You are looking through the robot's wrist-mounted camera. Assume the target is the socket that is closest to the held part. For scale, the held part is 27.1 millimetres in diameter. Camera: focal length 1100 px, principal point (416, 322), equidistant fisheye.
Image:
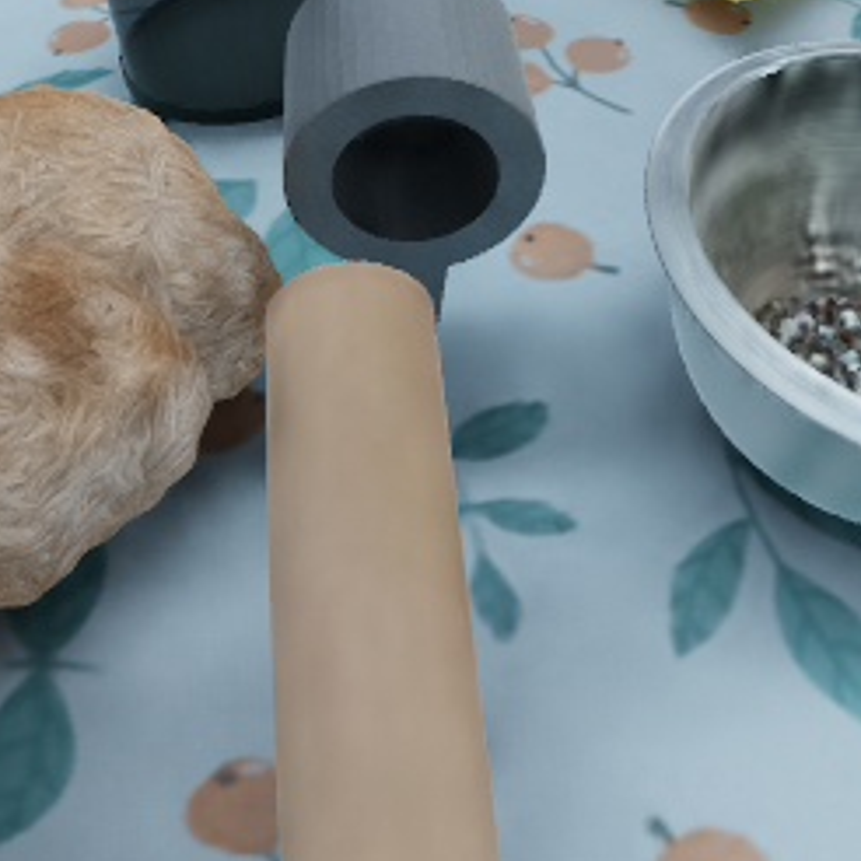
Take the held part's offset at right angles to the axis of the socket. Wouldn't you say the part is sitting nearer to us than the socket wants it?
Yes
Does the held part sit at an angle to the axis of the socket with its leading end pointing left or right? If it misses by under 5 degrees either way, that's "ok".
ok
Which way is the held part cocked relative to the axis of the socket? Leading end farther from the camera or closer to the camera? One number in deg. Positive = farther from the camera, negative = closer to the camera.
-3
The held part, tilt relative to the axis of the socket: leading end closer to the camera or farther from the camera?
closer
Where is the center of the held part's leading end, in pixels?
(349, 312)
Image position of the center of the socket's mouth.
(415, 181)
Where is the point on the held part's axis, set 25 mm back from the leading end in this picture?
(358, 444)
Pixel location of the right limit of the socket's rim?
(499, 175)
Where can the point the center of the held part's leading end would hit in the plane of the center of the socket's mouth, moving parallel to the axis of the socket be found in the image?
(343, 178)
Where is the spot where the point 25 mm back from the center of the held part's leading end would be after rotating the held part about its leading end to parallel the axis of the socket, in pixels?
(355, 439)
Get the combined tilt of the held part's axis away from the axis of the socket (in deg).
3
